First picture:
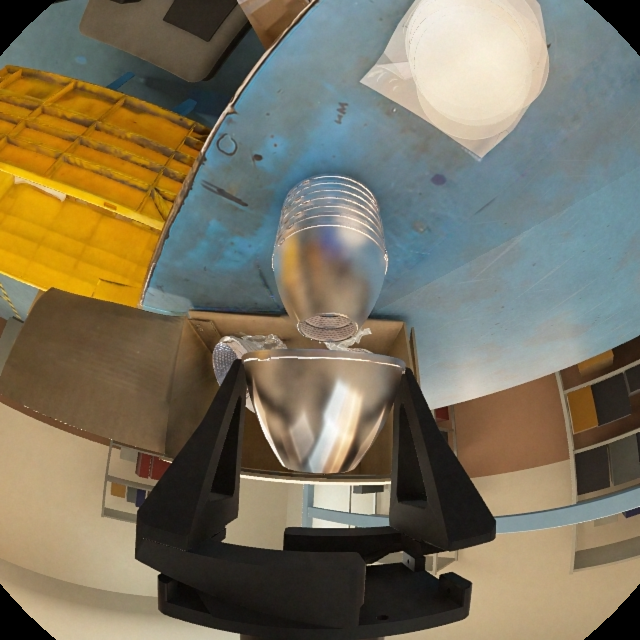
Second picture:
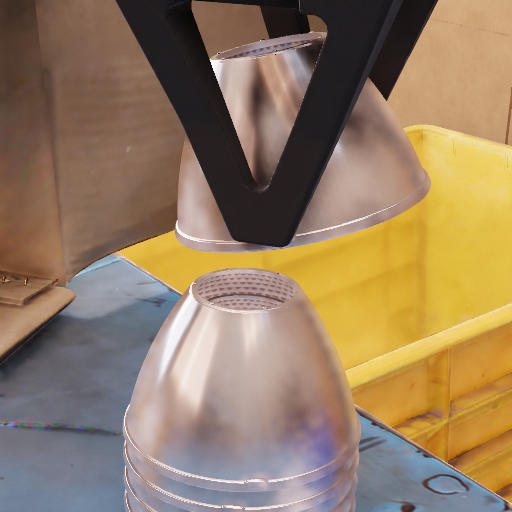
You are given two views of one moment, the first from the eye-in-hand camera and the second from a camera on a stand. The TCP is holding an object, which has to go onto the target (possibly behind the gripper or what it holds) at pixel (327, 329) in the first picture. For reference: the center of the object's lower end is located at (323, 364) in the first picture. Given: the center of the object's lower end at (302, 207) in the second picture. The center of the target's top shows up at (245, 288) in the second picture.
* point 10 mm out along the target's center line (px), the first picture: (327, 346)
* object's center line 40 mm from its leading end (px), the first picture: (319, 454)
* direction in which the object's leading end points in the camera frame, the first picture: [0.05, -0.96, 0.28]
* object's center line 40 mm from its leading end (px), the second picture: (272, 64)
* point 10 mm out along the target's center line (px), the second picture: (246, 255)
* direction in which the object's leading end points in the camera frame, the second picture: [0.21, 0.93, 0.29]
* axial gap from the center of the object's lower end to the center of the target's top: 26 mm
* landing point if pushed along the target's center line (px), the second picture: (298, 292)
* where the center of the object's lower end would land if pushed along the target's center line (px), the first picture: (325, 314)
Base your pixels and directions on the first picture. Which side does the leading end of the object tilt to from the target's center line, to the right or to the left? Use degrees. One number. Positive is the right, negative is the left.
0
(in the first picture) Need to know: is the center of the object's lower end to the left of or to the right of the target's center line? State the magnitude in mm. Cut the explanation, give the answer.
left, 1 mm
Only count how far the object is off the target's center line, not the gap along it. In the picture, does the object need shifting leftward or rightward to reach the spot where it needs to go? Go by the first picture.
It needs shifting rightward.
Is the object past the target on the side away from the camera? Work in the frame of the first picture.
No
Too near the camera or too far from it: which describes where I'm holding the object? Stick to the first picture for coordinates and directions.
Too near the camera.
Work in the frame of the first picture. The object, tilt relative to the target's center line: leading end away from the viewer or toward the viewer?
toward
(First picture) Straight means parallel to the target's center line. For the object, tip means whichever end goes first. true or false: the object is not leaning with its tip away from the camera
true
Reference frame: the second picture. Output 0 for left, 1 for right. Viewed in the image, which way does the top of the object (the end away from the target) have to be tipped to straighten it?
1
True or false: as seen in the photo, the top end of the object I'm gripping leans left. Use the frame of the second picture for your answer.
True
